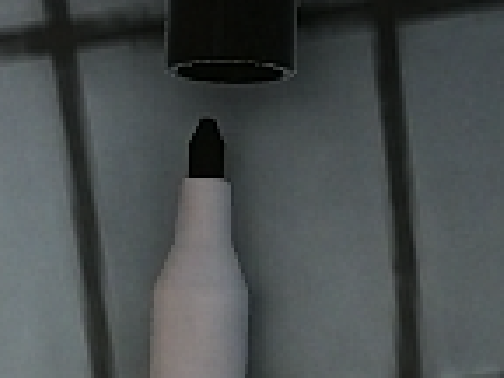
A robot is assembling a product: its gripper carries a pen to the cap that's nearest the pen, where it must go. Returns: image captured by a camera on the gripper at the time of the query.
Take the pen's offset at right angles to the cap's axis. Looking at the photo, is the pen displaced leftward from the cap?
Yes
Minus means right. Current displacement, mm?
2.5 mm
